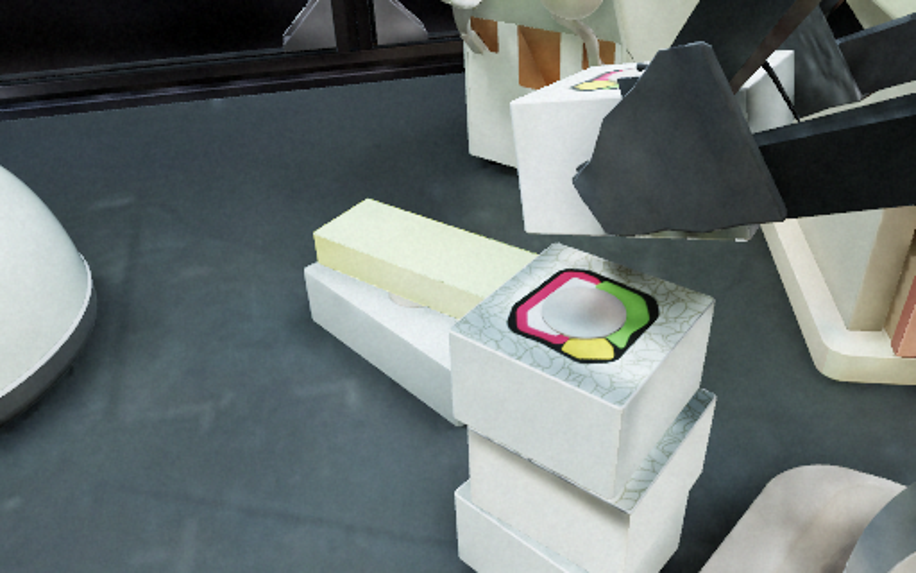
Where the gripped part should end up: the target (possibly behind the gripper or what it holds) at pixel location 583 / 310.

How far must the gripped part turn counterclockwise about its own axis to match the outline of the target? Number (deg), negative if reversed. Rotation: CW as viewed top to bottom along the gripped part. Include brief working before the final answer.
Across its bottom, its midline runs from (566, 205) to (774, 209)
Matched to the target, that would run from (572, 201) to (769, 214)
So it's rolled about 8° counterclockwise
So: -8
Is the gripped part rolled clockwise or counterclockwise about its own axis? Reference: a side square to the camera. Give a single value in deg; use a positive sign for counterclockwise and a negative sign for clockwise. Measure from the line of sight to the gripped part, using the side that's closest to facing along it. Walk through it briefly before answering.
Across its bottom, its midline runs from (566, 205) to (774, 209)
Square to the camera, that would run from (558, 215) to (775, 198)
So it's rolled about 18° clockwise
So: -18
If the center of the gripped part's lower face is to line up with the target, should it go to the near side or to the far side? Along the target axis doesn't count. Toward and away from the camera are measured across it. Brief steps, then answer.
Bottom at (663, 207), target at (583, 310)
Gap along the axis ≈ 19.0 mm
Pushed straight on, it lands at (652, 293)
Its miss has a component of 23.8 px to the far side
Scale that way ≈ 3.06 px/mm
Offset = 23.8 / 3.06 = 7.8 mm
So: Near side
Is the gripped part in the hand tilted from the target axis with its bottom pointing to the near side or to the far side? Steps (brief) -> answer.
If it were straight, the gripped part would be seen about 61° from end-on
It's seen about 73° from end-on
Its top leans 73 - 61 = 12° to the far side, so its bottom points to the near side
So: Near side
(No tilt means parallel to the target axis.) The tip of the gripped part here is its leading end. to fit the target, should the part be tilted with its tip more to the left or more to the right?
left
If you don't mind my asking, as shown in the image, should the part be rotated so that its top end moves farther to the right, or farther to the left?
Its top end should move 9° farther to the right.
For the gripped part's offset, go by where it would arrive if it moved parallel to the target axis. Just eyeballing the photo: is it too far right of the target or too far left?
It's too far right.
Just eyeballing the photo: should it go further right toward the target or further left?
It should go further left.
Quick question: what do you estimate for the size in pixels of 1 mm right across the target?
5.4
